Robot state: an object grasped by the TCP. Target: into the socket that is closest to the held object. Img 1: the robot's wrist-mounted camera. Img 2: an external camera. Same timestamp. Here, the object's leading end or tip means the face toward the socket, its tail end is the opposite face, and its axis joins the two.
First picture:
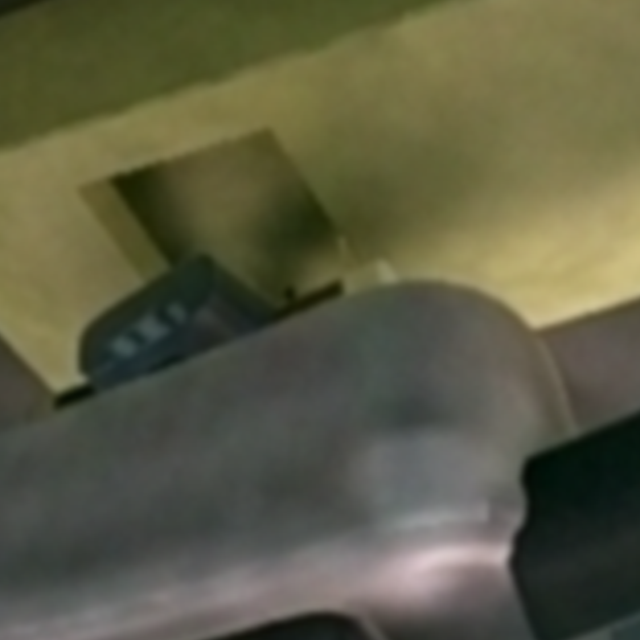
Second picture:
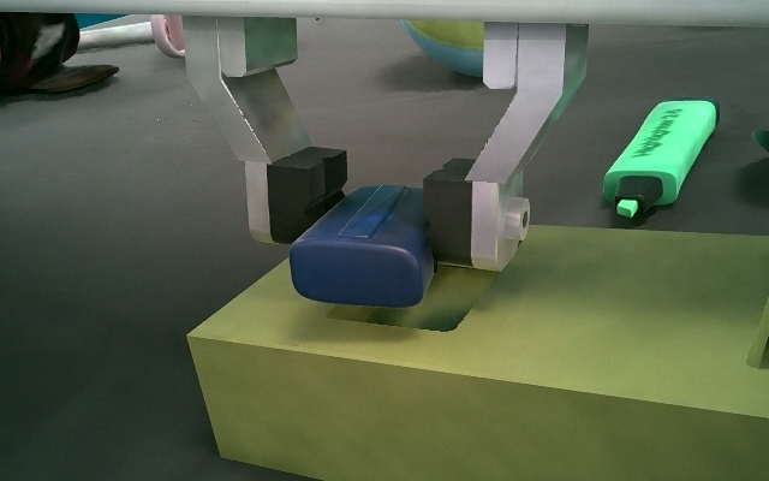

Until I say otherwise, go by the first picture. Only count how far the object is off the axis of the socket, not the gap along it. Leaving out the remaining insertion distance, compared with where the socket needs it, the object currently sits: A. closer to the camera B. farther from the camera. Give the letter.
B
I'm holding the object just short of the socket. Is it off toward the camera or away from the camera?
It's off away from the camera.
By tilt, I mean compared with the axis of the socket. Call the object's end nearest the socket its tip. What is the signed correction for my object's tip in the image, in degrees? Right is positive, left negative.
3°
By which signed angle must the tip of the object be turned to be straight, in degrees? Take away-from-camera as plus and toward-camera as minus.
-8°
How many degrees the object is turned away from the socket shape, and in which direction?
15° counterclockwise
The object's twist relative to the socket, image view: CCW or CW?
CCW
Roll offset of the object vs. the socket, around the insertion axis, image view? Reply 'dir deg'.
ccw 15
